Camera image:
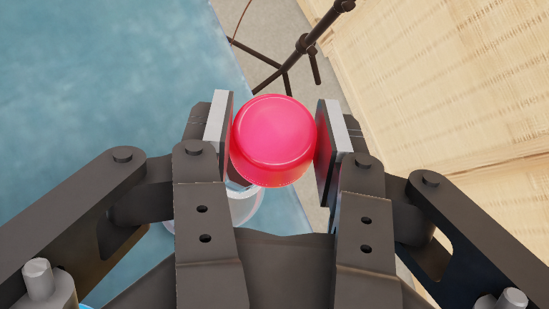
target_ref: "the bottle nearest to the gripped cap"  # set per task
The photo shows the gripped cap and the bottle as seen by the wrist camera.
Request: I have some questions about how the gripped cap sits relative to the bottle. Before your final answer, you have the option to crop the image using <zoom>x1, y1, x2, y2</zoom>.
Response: <zoom>210, 90, 380, 260</zoom>
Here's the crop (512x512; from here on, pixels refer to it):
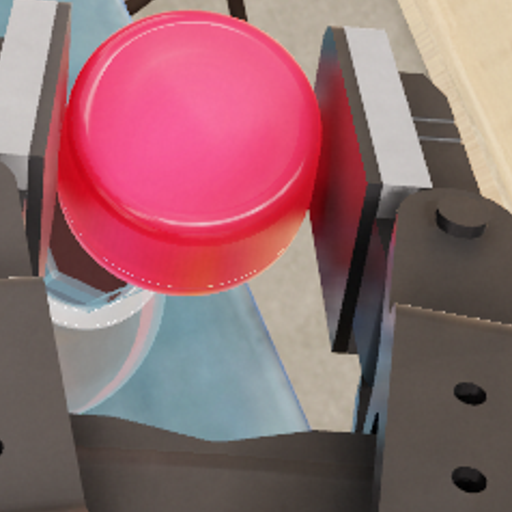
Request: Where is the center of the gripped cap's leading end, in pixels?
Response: (183, 175)
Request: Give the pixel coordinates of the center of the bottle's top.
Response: (107, 224)
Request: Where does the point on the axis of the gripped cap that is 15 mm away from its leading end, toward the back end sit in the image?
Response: (194, 125)
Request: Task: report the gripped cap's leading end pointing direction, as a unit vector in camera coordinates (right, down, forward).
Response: [-0.09, 0.37, 0.92]
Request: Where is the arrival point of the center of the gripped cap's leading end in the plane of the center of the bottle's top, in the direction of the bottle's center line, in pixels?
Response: (76, 253)
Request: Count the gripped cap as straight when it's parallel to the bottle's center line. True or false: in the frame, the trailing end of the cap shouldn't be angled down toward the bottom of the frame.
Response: False
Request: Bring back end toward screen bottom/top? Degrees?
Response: Toward screen bottom, 10°
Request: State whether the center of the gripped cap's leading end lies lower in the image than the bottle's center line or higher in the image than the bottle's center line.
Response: Lower
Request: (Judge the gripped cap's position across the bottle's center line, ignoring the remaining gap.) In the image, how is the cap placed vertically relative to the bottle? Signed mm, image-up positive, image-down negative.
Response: -5.3 mm
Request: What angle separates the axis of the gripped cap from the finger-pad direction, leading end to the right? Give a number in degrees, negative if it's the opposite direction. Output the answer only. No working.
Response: 0
